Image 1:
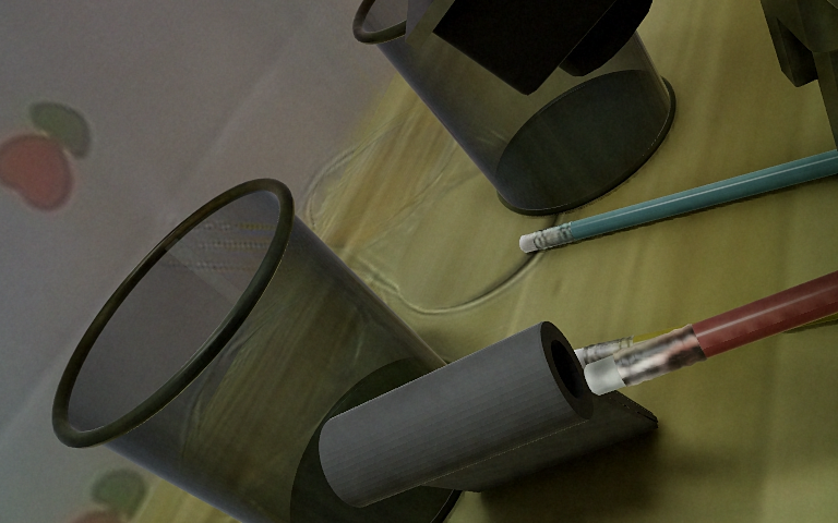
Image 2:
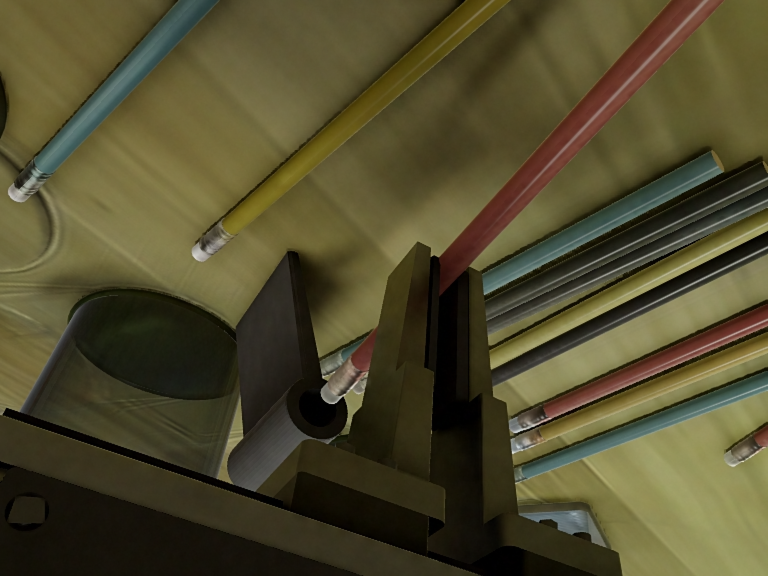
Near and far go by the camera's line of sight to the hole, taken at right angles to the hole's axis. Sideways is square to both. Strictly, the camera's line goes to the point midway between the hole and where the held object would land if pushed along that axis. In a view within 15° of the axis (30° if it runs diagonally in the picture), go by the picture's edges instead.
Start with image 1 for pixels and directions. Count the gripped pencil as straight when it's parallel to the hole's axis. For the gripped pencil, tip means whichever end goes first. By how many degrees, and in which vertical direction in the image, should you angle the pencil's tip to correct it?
2.3° down
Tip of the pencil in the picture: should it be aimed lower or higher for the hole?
lower
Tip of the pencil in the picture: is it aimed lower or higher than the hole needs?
higher
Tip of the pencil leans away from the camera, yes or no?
No
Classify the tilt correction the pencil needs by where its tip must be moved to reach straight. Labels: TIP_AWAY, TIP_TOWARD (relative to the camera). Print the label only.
TIP_AWAY
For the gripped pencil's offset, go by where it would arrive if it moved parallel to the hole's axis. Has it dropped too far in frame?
Yes
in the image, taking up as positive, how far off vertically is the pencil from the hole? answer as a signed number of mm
-3.9 mm
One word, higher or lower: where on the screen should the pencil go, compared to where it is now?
higher
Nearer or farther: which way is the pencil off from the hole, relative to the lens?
Farther
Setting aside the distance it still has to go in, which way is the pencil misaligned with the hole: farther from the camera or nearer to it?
Farther
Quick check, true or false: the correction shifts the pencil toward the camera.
True
